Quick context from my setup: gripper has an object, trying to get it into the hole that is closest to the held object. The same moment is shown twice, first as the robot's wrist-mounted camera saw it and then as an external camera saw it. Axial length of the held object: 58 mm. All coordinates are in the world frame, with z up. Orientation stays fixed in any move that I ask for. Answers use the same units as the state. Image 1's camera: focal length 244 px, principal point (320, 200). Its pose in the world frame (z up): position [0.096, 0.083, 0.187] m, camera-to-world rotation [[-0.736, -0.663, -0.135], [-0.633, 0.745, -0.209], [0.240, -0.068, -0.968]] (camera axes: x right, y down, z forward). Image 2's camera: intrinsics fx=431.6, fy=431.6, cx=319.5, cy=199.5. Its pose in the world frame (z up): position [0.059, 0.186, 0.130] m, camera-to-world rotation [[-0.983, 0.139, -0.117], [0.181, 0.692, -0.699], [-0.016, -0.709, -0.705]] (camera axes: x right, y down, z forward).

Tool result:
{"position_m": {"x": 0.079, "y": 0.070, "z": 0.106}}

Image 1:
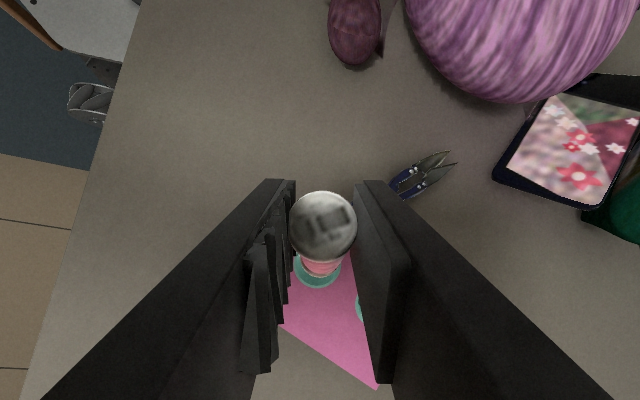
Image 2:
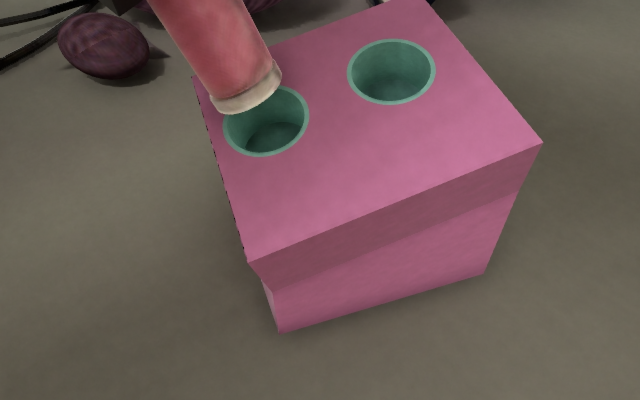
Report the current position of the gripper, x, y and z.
{"x": 0.079, "y": 0.070, "z": 0.106}
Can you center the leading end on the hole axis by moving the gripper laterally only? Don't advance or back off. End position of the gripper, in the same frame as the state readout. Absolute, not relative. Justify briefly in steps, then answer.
Now at {"x": 0.079, "y": 0.070, "z": 0.106}
Move by {"x": -0.002, "y": 0.006, "z": -0.001}
x: 0.079 - 0.002 = 0.077
y: 0.070 + 0.006 = 0.076
z: 0.106 - 0.001 = 0.105
Answer: {"x": 0.077, "y": 0.076, "z": 0.105}
